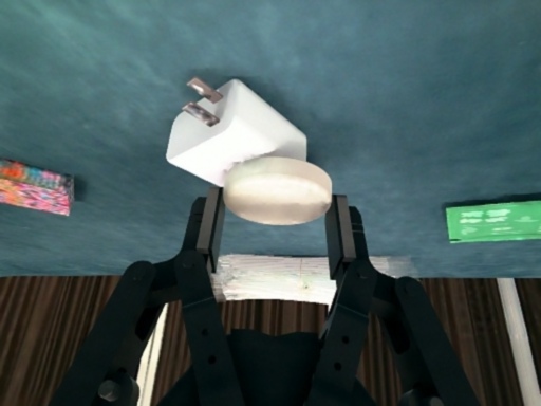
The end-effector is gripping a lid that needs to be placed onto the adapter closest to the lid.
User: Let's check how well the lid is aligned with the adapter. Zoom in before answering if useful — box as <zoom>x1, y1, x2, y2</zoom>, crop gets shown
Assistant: <zoom>130, 50, 430, 350</zoom>
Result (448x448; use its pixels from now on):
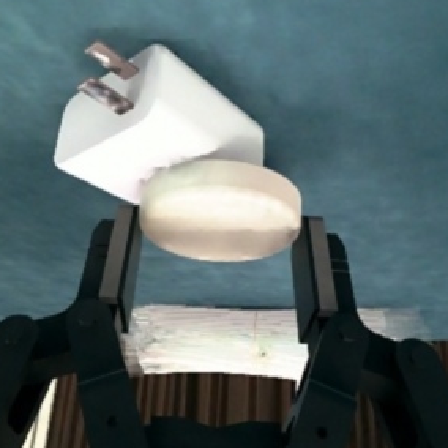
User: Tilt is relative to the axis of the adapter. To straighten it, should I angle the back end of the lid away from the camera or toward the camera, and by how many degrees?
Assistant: Away from the camera, 2 degrees
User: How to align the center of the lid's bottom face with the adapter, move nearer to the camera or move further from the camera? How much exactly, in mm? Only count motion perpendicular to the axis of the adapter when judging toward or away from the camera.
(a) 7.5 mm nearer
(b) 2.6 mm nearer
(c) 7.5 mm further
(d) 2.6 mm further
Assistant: a
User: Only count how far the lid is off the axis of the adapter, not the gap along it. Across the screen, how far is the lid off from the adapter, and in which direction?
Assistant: 21.6 mm to the right
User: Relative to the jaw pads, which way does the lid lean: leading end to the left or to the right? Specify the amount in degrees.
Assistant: 0°
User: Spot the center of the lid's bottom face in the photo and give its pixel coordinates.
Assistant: (220, 202)
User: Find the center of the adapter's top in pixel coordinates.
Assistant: (158, 182)
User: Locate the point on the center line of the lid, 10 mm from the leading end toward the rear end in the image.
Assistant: (219, 228)
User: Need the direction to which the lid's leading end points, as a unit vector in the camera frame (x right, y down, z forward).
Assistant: [0.05, -0.90, 0.42]
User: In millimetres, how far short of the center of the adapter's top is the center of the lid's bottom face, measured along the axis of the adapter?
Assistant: 2.1 mm
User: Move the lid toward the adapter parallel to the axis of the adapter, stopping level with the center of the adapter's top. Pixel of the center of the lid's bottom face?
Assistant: (220, 197)
